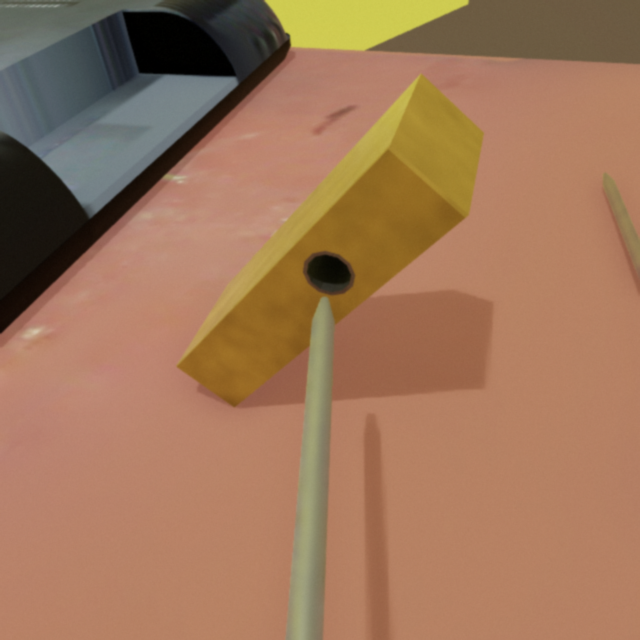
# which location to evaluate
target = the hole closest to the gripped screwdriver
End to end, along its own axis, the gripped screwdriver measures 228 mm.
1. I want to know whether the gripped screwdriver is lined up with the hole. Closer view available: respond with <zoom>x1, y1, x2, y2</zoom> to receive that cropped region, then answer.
<zoom>230, 180, 440, 390</zoom>
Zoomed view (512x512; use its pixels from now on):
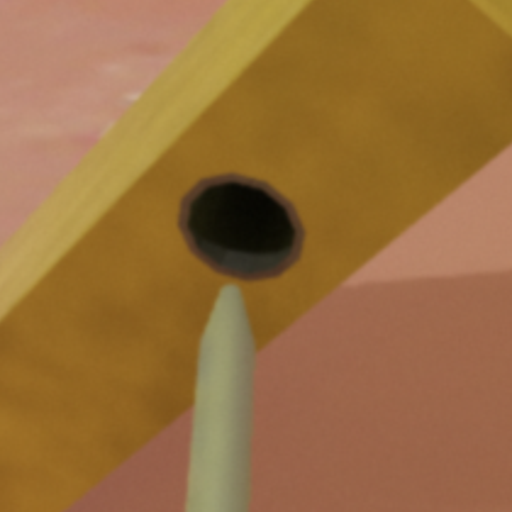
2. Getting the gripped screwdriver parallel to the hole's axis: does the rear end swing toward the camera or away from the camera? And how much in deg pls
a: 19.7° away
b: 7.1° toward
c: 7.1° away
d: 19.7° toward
c
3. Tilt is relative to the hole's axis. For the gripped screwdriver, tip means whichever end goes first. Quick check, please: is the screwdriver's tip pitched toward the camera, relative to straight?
No
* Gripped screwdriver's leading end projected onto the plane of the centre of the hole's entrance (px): (259, 225)
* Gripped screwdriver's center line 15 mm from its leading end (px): (222, 418)
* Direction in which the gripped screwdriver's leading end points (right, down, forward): [0.04, -0.61, 0.79]
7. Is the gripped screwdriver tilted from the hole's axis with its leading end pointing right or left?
Left
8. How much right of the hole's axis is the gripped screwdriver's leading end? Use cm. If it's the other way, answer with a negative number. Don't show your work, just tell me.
0.13
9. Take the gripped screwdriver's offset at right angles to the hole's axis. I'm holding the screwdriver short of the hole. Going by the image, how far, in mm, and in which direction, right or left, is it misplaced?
1.3 mm, right
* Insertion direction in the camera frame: [0.27, -0.63, 0.73]
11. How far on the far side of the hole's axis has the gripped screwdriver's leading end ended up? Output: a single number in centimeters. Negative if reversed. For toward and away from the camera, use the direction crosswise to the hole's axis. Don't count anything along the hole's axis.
-0.12
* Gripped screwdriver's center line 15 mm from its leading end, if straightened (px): (175, 421)
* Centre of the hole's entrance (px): (240, 228)
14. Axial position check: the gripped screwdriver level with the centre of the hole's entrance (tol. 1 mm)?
No
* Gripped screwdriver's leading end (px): (230, 292)
